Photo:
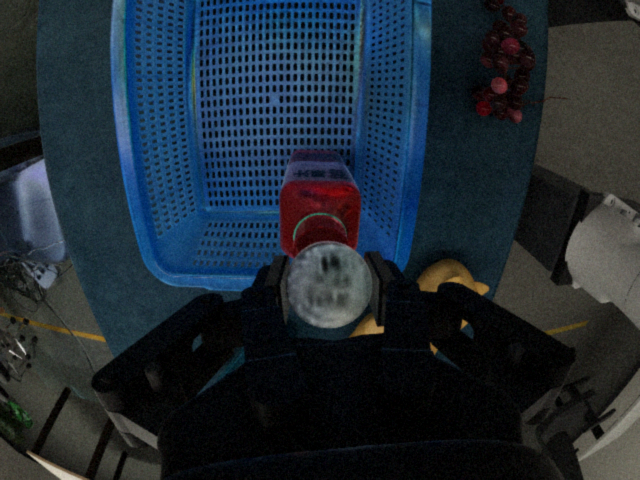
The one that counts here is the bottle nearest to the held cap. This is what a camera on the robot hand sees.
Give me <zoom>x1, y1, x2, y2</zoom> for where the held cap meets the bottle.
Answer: <zoom>220, 170, 410, 360</zoom>
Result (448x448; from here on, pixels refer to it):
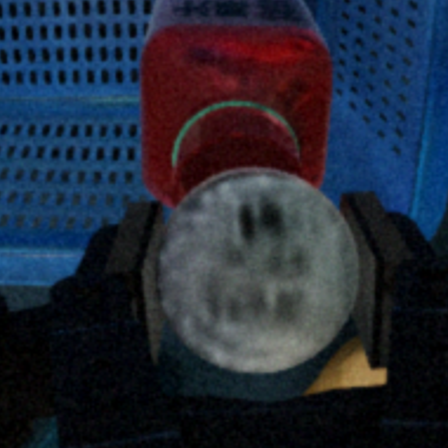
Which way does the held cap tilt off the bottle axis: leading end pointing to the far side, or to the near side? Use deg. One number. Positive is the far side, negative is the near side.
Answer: 26
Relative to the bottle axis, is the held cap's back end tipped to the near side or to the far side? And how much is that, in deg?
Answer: near side, 26°
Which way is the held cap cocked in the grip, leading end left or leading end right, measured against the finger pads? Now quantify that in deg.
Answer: left, 1°
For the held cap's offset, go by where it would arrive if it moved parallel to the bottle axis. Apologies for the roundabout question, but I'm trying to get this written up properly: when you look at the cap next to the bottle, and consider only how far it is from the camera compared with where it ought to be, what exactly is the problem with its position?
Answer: It's too close to the camera
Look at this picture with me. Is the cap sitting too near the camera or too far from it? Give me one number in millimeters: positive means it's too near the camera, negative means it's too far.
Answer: +2 mm
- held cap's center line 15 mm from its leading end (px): [257, 274]
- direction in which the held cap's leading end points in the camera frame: [-0.01, -0.02, 1.00]
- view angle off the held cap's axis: 9°
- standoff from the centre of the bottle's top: 33 mm
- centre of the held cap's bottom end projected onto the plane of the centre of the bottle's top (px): [246, 186]
